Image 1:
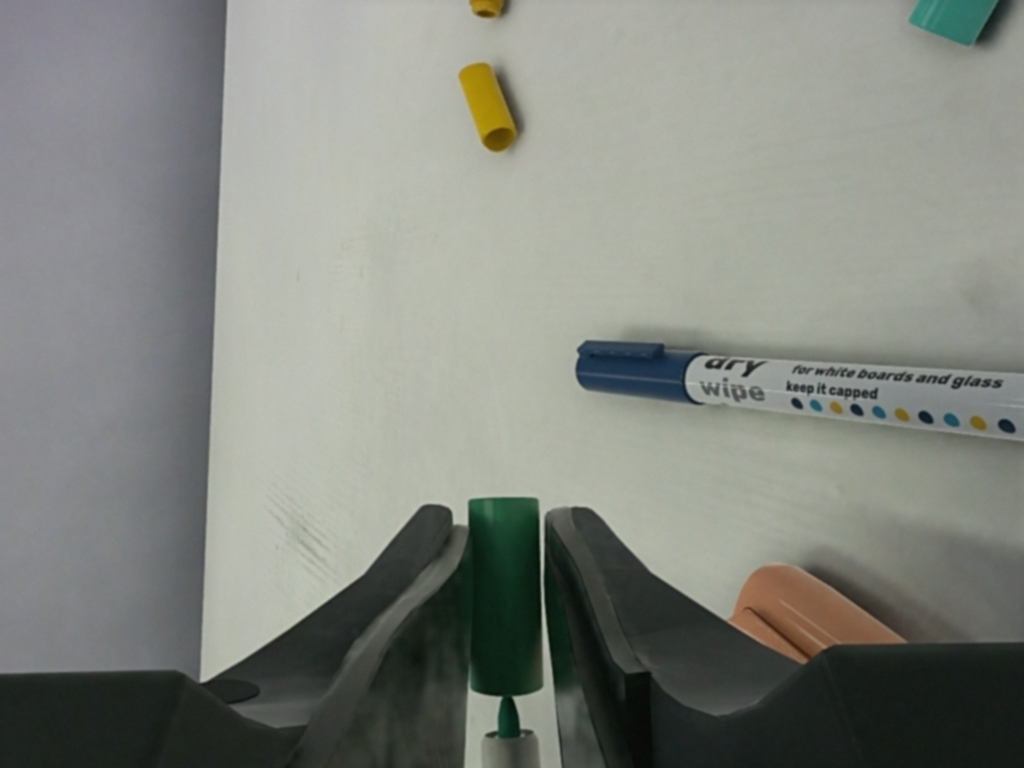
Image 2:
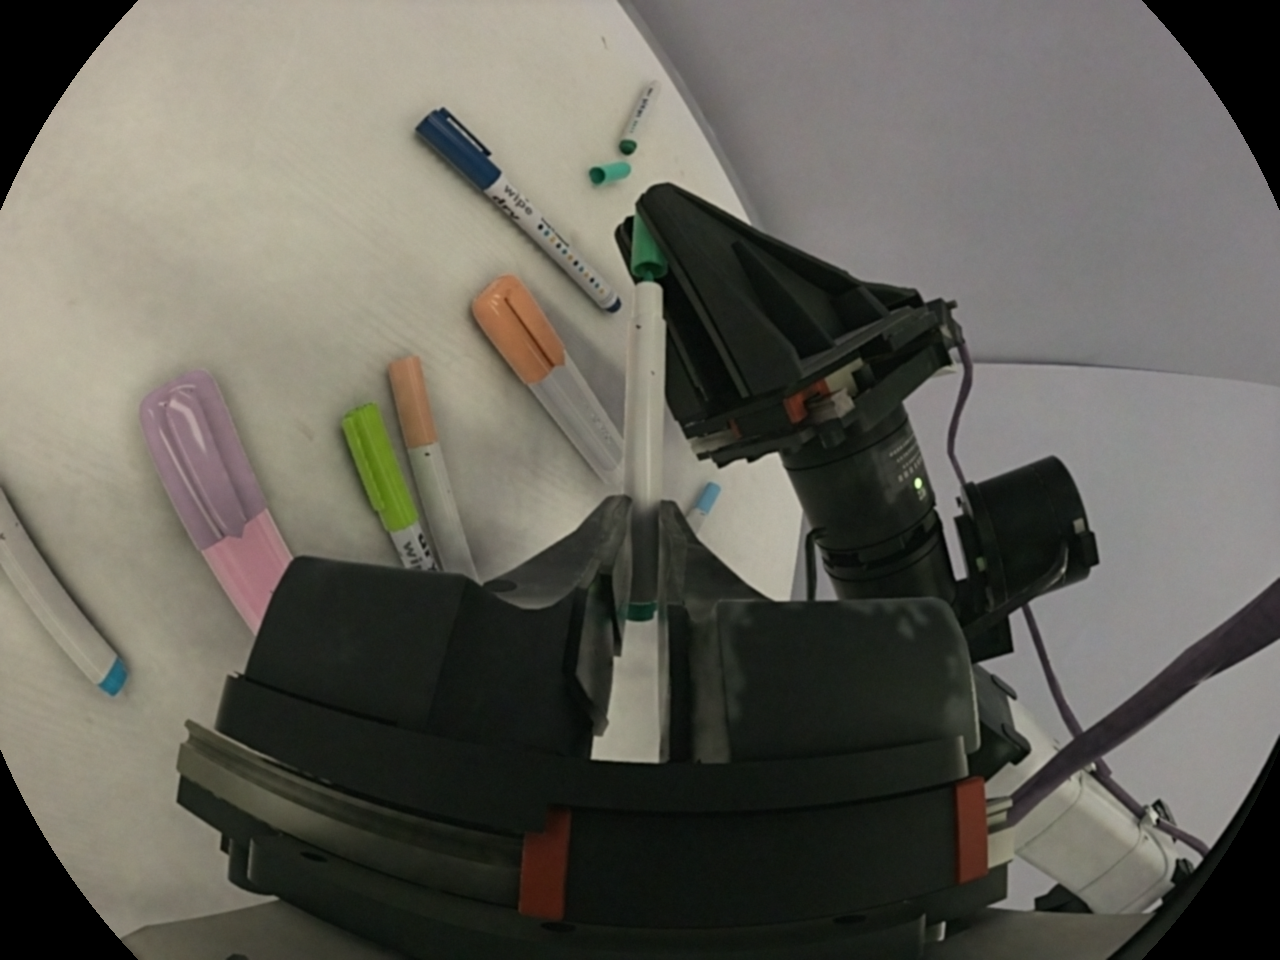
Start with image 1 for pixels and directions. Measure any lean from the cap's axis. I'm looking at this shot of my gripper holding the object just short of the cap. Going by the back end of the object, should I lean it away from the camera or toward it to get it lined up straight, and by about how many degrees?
Away from the camera, 2°
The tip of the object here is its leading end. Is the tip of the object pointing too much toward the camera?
No
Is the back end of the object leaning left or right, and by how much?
Right, 3°
